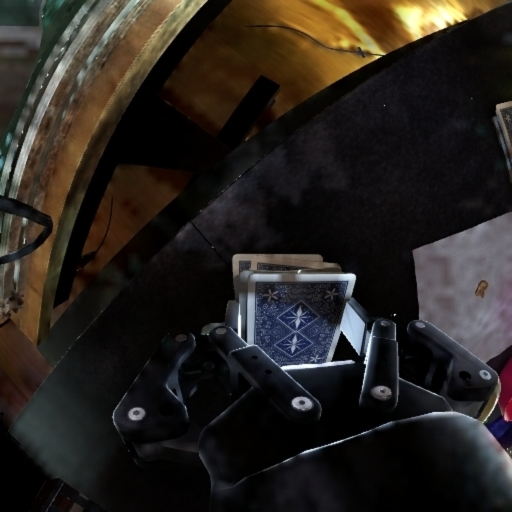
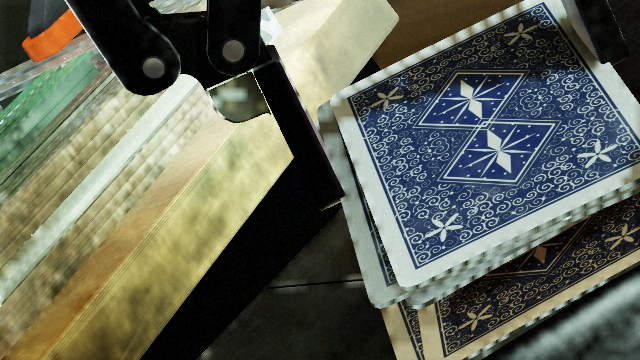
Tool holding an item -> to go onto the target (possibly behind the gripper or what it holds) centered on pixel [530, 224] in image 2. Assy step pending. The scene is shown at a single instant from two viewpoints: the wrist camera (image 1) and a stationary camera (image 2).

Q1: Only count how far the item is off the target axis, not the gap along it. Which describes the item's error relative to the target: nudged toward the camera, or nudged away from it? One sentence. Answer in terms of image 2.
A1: It's nudged away from the camera.
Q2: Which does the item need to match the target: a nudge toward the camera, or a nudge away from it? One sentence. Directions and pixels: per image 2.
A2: It needs a nudge toward the camera.
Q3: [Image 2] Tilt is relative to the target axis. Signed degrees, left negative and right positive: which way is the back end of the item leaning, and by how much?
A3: +5.3°
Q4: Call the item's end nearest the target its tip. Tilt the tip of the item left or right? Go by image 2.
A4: Right
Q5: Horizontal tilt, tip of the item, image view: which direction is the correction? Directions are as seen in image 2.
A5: Right
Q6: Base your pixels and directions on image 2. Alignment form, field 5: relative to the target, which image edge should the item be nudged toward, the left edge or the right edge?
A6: Right edge
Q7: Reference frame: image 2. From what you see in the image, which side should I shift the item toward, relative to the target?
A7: The right
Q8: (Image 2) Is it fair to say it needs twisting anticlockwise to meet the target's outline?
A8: No
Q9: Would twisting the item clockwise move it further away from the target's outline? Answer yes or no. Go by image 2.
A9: No
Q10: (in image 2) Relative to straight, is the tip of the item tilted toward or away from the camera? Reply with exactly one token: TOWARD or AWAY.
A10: AWAY
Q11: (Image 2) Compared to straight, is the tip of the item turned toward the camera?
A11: No
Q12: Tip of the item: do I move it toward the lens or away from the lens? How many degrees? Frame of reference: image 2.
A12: Toward the lens, 13.4°
